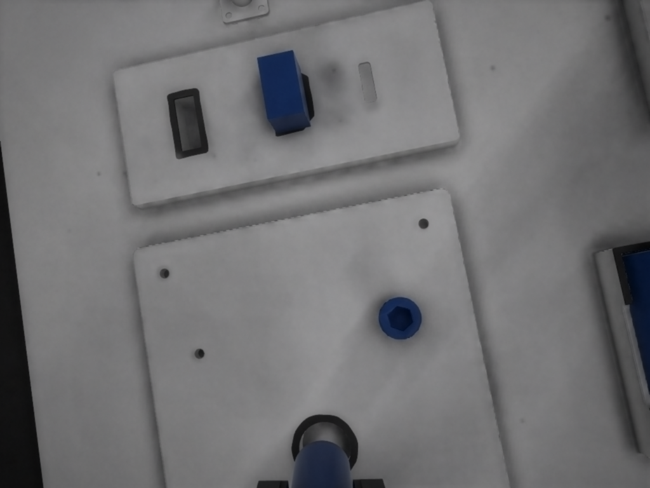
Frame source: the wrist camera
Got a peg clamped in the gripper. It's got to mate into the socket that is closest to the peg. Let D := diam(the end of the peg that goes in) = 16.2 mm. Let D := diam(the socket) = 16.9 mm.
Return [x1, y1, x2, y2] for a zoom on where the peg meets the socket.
[270, 368, 390, 488]
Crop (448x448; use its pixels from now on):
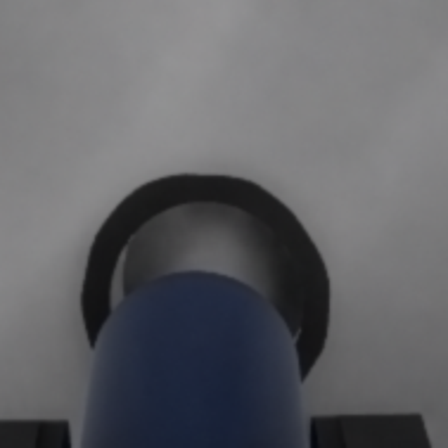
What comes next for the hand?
Swing the peg's tail end 6° left and 6° up in the image, pivoting on its leading end. Shift the peg 1.9 mm left. Then slide it straight in.
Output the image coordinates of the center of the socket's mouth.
[206, 301]
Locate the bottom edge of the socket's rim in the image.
[206, 402]
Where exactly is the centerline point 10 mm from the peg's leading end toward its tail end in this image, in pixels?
[194, 421]
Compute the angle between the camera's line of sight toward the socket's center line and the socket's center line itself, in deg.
14°
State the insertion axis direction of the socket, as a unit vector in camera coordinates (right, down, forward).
[0.11, 0.09, 0.99]
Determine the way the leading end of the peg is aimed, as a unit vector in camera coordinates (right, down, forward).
[0.00, 0.00, 1.00]
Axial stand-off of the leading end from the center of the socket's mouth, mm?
Hard to tell from nearly end-on: probably 4 to 27 mm. A look from the side would settle it.
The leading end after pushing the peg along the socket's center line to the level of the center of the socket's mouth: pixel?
[227, 302]
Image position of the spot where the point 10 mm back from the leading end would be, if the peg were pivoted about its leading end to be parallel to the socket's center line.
[179, 407]
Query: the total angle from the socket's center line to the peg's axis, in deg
8°
